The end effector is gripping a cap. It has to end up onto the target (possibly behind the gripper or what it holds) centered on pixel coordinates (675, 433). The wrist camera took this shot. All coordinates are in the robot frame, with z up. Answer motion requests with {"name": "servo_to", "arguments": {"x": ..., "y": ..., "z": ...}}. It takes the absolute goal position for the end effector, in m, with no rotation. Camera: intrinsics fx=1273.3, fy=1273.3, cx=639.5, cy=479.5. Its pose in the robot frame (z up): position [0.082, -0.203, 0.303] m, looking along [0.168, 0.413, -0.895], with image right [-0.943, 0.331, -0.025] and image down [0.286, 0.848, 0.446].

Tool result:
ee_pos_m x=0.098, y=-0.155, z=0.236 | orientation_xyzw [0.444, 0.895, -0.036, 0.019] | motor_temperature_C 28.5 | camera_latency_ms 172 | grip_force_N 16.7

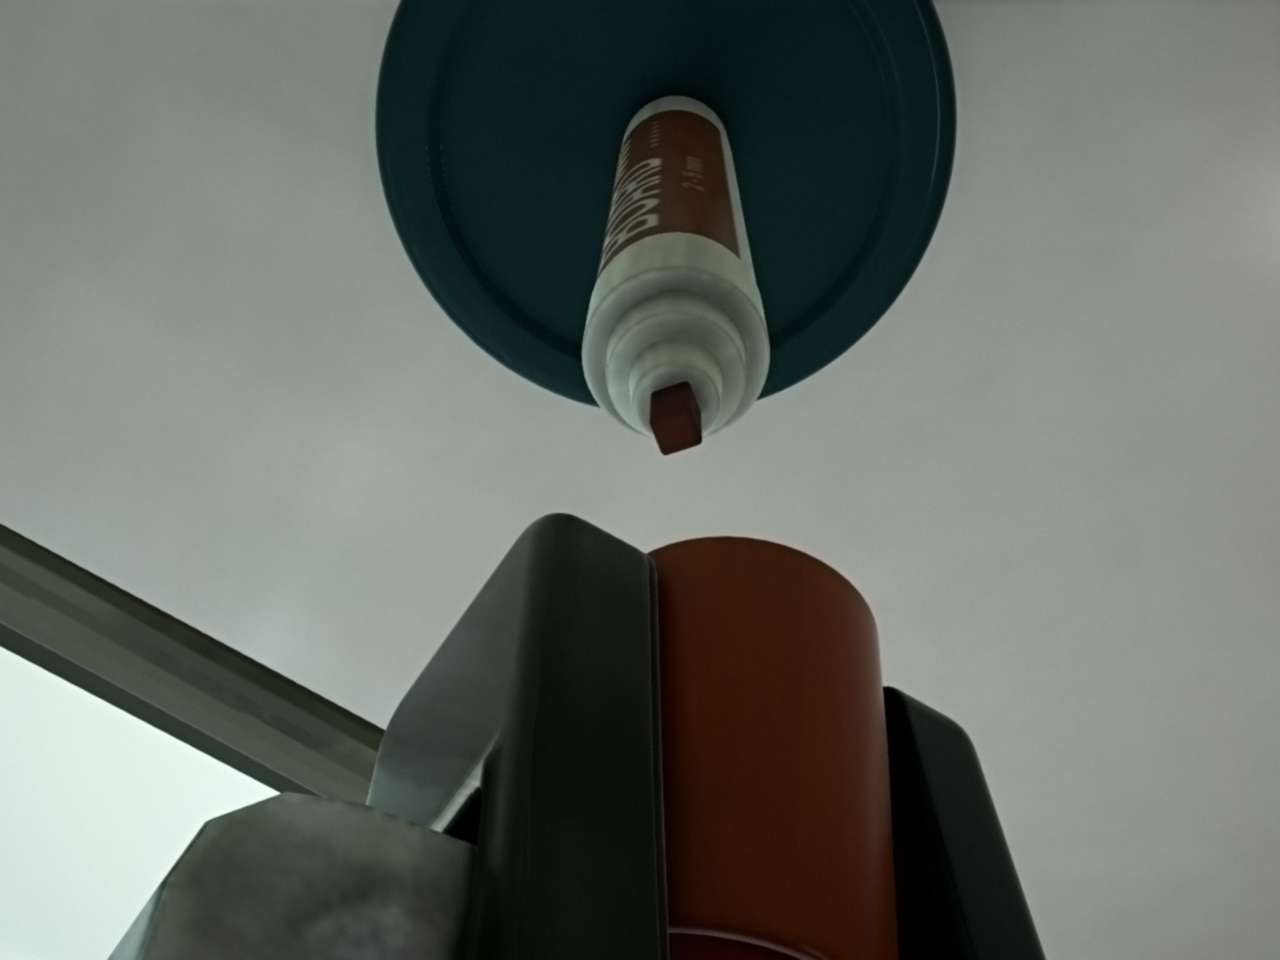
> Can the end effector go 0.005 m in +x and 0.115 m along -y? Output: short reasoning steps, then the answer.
Now at x=0.098, y=-0.155, z=0.236
Move by x=0.005, y=-0.115, z=0.000
x: 0.098 + 0.005 = 0.103
y: -0.155 - 0.115 = -0.270
z: 0.236 + 0.000 = 0.236
Answer: {"name": "servo_to", "arguments": {"x": 0.103, "y": -0.270, "z": 0.236}}
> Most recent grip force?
16.7 N
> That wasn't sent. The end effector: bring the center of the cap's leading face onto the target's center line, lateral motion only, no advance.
{"name": "servo_to", "arguments": {"x": 0.101, "y": -0.158, "z": 0.236}}
